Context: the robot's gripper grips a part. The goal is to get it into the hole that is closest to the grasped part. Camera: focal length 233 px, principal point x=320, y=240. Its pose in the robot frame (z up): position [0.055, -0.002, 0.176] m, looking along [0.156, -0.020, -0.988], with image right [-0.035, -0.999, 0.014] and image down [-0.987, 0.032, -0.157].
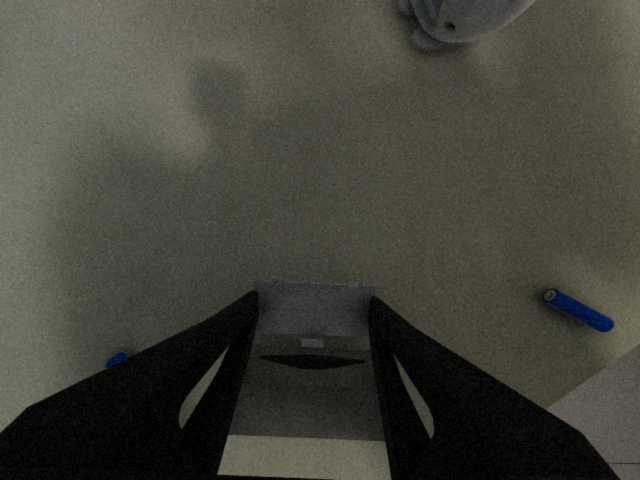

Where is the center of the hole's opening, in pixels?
x=312, y=361
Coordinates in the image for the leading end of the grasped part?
x=312, y=343
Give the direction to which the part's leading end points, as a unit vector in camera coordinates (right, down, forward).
[-0.04, 0.93, 0.36]
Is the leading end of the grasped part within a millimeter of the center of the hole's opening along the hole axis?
no
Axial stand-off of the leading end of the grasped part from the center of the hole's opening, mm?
21.3 mm
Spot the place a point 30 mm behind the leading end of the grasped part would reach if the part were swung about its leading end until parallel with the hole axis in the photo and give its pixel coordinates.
x=314, y=292
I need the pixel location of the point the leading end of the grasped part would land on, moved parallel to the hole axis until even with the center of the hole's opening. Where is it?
x=310, y=376
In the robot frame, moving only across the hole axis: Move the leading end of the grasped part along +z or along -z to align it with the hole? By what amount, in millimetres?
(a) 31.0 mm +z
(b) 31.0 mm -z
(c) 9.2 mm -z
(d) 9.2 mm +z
c
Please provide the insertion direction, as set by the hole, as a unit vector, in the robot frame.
[-0.90, 0.07, -0.42]
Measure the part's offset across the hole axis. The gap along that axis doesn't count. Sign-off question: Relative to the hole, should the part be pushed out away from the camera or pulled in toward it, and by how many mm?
Out away from the camera, 10.1 mm
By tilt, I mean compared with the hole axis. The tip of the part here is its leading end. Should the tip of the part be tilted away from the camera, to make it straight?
No
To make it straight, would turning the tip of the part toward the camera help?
Yes
